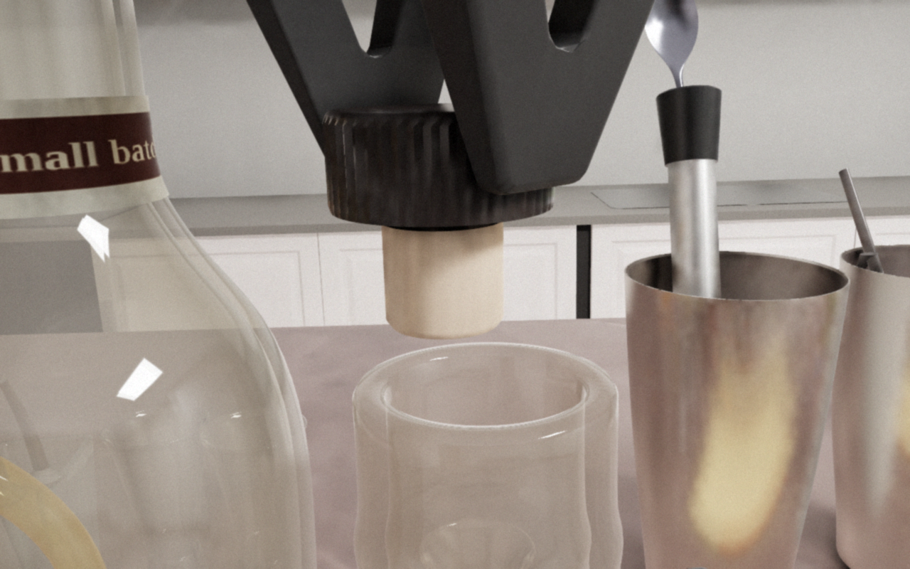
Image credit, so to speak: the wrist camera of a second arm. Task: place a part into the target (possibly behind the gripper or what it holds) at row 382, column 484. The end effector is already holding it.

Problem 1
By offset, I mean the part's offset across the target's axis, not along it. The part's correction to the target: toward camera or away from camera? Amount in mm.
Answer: Toward camera, 13.9 mm.

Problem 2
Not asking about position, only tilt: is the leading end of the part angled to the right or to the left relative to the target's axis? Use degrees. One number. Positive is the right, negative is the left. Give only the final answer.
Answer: 0

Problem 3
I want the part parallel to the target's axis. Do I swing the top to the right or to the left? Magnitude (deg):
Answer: 0°

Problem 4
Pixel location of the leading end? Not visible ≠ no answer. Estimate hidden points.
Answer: (445, 322)

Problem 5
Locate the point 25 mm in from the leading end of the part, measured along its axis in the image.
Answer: (439, 126)

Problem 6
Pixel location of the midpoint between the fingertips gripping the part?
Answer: (447, 176)

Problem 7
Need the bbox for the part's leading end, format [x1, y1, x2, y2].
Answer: [386, 305, 504, 341]

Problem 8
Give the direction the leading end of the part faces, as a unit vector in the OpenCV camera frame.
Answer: [0.02, 0.97, 0.26]

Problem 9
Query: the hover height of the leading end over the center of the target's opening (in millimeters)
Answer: 3.2 mm

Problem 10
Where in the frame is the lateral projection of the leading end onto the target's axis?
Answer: (483, 356)

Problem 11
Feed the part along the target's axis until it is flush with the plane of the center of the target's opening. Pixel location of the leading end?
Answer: (446, 345)
